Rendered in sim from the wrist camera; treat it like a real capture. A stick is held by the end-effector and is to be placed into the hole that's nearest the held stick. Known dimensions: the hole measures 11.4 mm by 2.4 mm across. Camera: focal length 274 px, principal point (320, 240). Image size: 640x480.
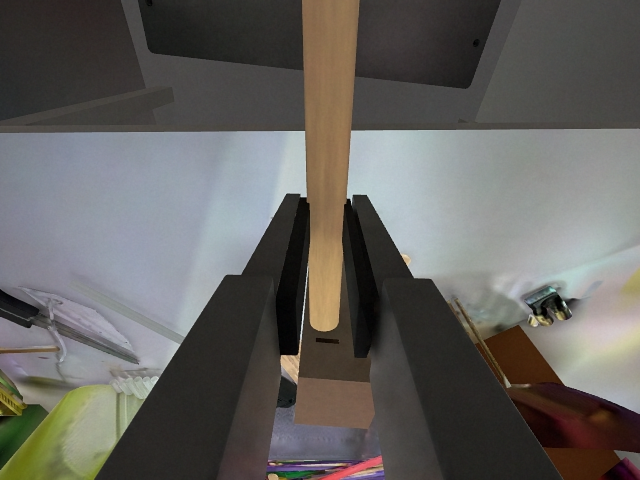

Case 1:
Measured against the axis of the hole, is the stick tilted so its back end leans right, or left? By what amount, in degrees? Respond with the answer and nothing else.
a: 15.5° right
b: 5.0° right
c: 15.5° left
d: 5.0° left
d
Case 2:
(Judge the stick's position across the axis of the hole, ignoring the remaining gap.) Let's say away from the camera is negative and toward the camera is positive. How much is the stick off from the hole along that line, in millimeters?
+15 mm
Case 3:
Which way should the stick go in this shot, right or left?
It should go right.
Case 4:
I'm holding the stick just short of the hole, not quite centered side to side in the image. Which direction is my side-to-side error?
Leftward.
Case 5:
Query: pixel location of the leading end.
(323, 330)
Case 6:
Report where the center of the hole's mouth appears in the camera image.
(327, 340)
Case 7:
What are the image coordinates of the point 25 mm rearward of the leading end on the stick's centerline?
(324, 281)
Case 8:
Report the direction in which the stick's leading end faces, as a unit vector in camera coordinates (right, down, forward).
[-0.01, 0.83, 0.56]
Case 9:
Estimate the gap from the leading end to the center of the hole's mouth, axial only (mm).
26
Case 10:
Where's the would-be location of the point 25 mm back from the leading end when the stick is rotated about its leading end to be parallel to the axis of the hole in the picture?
(331, 282)
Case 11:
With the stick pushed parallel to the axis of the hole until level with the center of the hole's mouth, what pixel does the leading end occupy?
(317, 367)
